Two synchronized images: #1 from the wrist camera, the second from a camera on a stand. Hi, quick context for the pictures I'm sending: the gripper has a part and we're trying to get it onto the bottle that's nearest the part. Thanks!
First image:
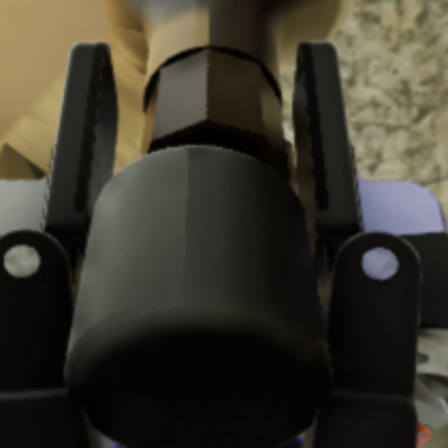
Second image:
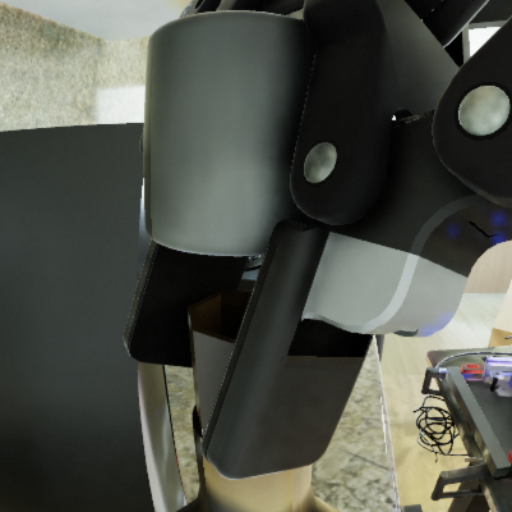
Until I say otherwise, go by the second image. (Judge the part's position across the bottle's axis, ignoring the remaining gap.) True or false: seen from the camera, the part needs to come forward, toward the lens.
False

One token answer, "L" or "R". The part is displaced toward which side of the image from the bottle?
L

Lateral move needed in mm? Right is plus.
2.5 mm
